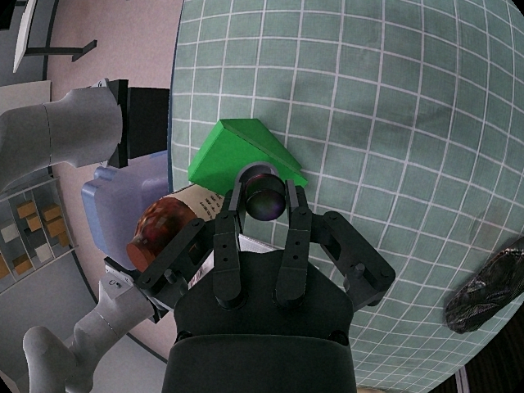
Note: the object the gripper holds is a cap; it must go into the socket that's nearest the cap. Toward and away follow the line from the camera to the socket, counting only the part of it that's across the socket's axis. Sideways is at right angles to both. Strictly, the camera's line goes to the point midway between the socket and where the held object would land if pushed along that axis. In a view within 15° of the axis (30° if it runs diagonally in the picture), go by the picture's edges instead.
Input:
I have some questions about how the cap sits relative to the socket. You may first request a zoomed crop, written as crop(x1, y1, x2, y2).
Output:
crop(220, 130, 320, 230)
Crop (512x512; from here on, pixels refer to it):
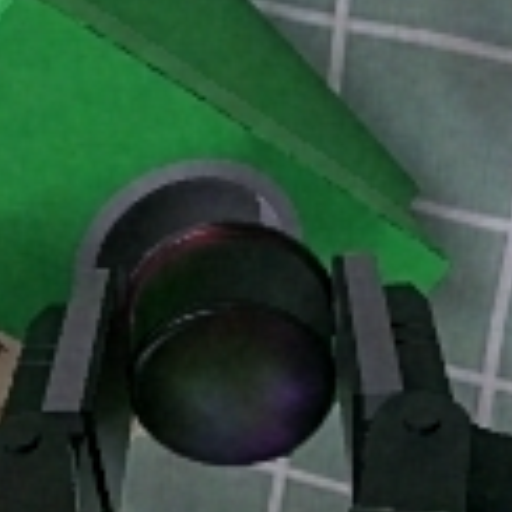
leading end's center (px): (230, 310)
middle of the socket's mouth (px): (191, 267)
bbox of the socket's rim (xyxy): [93, 177, 284, 350]
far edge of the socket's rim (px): (230, 334)
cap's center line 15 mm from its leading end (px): (231, 369)
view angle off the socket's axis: 35.4°
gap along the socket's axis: 24.1 mm
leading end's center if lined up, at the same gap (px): (234, 342)
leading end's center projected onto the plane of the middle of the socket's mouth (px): (186, 237)

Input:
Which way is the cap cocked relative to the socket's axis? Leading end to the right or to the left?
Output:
right

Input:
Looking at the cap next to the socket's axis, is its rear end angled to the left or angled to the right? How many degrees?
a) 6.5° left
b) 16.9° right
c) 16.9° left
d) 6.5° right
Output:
c

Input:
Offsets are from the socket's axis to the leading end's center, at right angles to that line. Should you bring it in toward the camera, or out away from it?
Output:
Out away from it
